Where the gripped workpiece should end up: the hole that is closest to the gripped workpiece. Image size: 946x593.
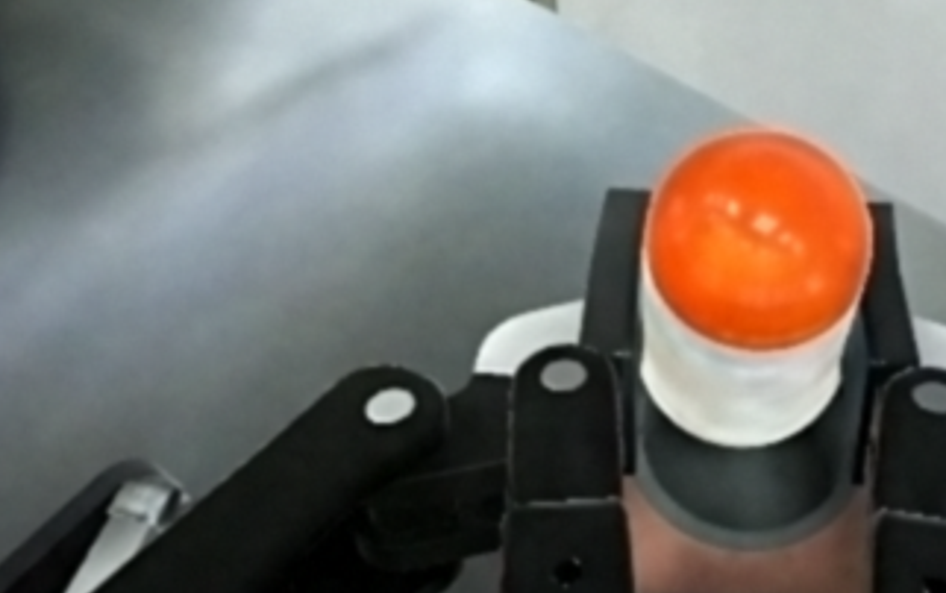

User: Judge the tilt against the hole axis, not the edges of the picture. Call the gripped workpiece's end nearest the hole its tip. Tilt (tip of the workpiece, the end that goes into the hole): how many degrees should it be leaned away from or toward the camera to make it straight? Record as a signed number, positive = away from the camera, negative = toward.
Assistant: -13°
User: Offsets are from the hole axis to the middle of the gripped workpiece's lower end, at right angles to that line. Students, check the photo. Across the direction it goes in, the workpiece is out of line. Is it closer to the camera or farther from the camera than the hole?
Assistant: Farther
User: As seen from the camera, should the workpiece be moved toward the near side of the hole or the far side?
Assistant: near
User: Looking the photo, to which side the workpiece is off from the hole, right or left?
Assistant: Left
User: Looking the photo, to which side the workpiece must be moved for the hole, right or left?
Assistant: Right
